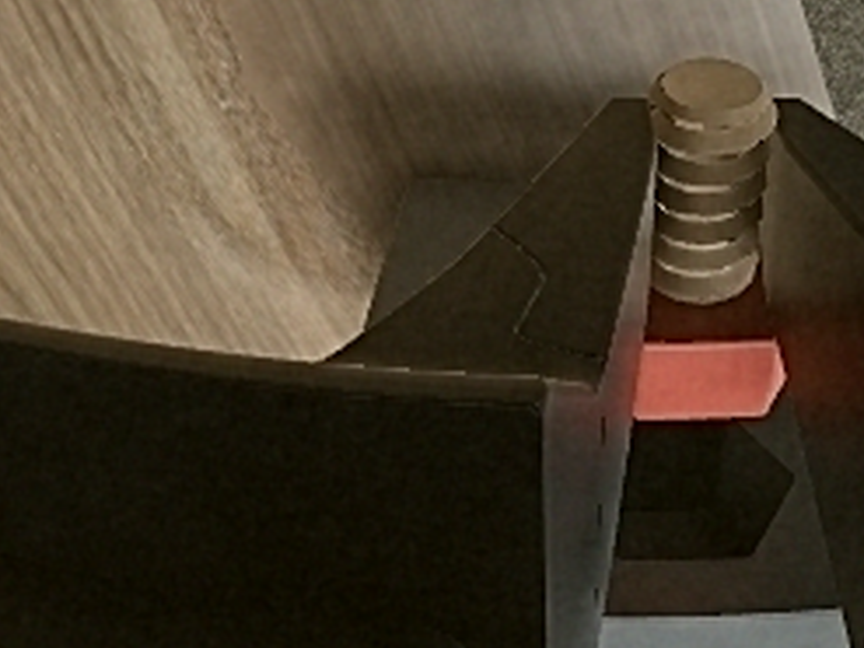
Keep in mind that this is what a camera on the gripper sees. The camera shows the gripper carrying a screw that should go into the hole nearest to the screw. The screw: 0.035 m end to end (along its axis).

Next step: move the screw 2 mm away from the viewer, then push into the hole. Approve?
No. Swing the screw's back end 7° away from the viewer, pivoting on its leading end. Then make that move, and push it straight in.
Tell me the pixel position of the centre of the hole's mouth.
(677, 480)
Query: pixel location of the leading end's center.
(690, 342)
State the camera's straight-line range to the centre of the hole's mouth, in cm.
14.1 cm
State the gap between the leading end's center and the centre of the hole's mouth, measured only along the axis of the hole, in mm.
26 mm
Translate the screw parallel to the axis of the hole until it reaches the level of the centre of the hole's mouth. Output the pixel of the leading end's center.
(672, 492)
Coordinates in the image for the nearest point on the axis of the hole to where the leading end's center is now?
(695, 330)
